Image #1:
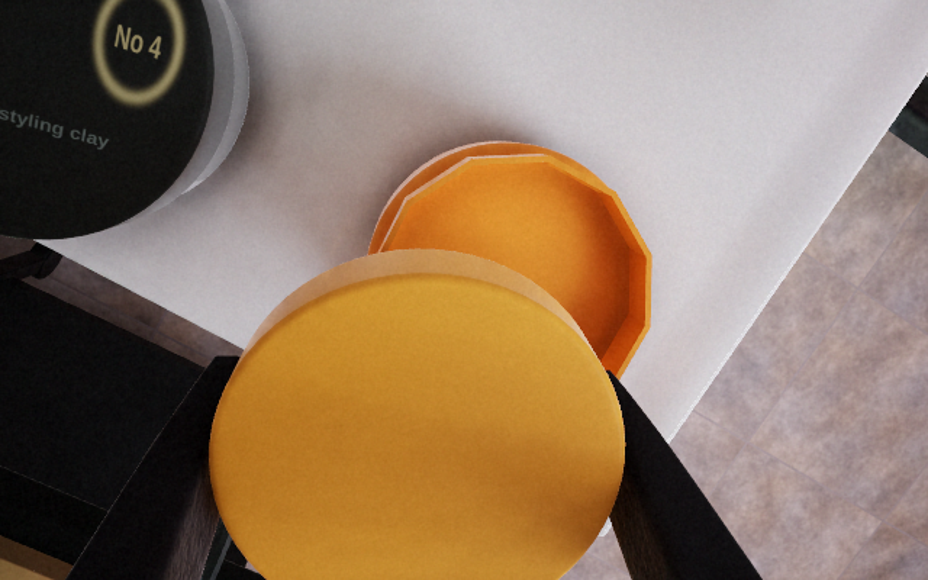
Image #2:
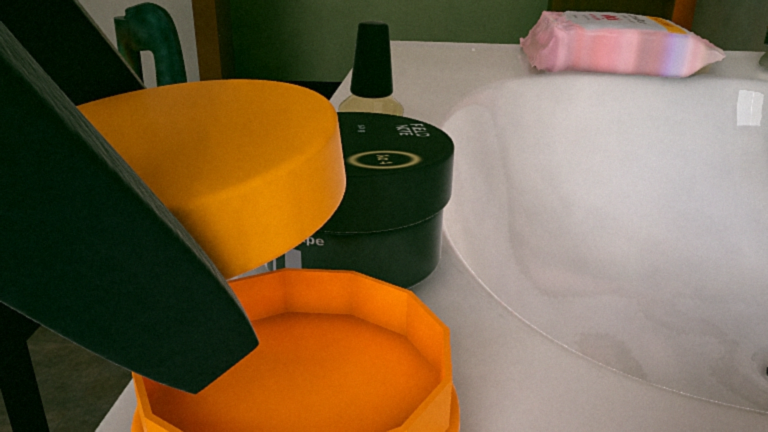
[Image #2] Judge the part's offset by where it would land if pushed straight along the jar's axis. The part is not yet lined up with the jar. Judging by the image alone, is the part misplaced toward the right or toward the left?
Toward the left
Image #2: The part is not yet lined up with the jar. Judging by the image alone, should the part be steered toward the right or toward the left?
Toward the right
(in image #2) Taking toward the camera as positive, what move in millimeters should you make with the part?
18 mm
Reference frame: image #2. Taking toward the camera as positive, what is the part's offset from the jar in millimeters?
-18 mm
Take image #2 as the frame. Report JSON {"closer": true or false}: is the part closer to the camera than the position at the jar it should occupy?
{"closer": false}
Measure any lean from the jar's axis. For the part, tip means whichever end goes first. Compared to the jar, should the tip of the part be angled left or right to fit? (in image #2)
Left.
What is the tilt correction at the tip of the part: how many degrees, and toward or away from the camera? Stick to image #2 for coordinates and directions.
2° toward the camera
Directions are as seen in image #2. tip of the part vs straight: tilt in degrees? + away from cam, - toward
+2°
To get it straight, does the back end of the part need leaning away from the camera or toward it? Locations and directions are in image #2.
Away from the camera
